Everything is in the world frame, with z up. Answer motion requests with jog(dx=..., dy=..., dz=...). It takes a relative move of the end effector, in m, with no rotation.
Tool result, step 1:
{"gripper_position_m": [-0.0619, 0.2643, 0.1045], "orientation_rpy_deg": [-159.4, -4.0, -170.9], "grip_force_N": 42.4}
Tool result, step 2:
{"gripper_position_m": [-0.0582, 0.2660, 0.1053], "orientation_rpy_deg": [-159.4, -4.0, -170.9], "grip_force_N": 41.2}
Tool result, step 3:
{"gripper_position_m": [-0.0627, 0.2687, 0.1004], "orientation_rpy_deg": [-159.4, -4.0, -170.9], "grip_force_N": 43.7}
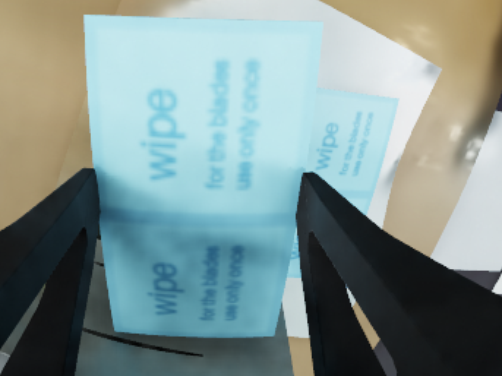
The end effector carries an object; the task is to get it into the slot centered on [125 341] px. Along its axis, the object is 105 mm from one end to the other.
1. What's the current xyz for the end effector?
[-0.0627, 0.2687, 0.1004]

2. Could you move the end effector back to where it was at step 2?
jog(dx=0.0045, dy=-0.0027, dz=0.0049)
